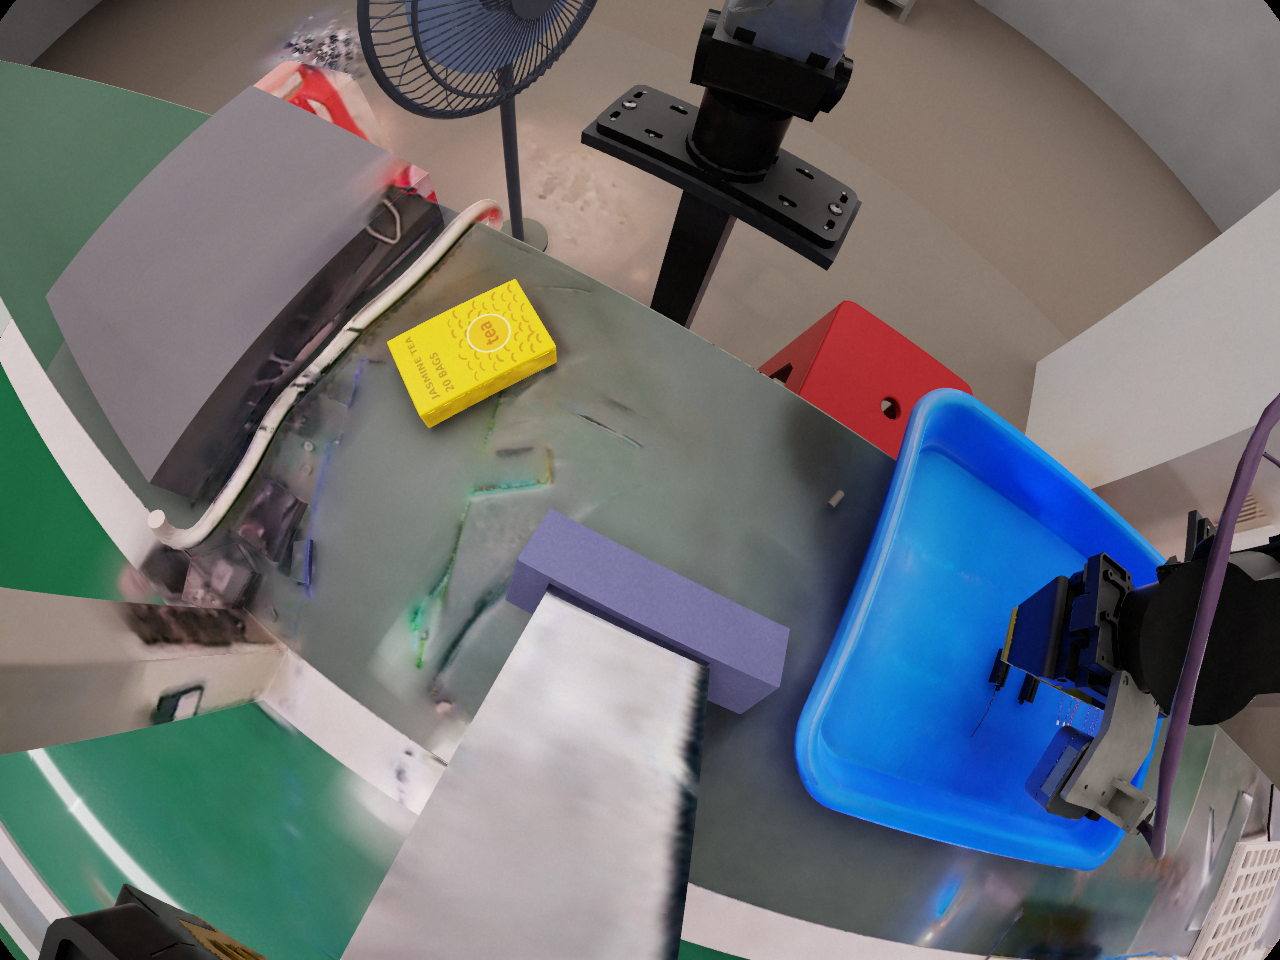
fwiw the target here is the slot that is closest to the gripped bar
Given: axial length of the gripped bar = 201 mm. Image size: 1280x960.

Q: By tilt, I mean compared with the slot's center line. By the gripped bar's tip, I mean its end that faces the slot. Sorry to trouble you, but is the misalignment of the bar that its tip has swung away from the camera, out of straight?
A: Yes
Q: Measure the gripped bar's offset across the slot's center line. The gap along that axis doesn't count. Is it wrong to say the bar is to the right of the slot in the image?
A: No
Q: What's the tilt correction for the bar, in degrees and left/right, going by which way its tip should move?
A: 4° right
